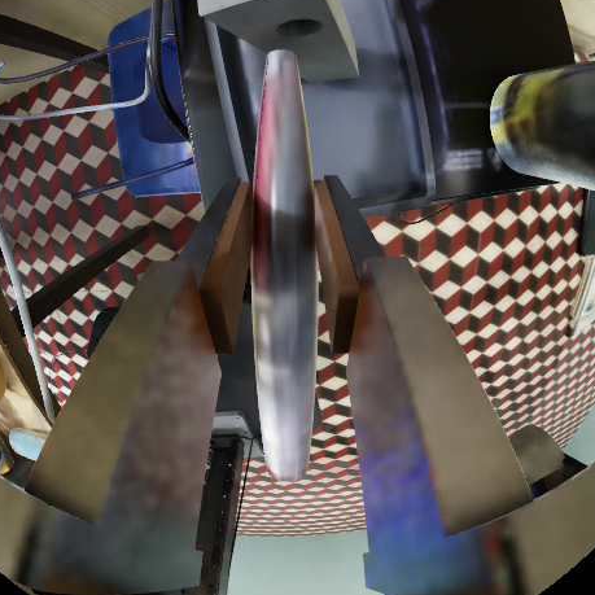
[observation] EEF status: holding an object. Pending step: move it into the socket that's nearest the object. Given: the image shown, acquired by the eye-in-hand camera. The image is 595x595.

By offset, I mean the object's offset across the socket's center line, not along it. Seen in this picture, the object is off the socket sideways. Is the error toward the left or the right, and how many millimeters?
Toward the left, 5.4 mm

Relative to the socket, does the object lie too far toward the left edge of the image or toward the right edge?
It lies too far toward the left edge.
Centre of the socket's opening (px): [298, 28]
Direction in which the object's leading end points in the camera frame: [-0.01, -0.98, -0.19]
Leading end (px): [281, 55]
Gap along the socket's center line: 4.9 mm
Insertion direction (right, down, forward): [-0.11, -0.95, -0.28]
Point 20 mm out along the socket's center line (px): [308, 102]
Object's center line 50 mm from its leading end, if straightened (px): [301, 231]

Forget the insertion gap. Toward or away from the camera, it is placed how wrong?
Too far away from the camera

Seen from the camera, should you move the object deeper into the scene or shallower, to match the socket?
Shallower
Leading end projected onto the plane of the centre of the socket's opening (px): [279, 39]

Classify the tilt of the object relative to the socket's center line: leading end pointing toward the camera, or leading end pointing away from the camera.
Away
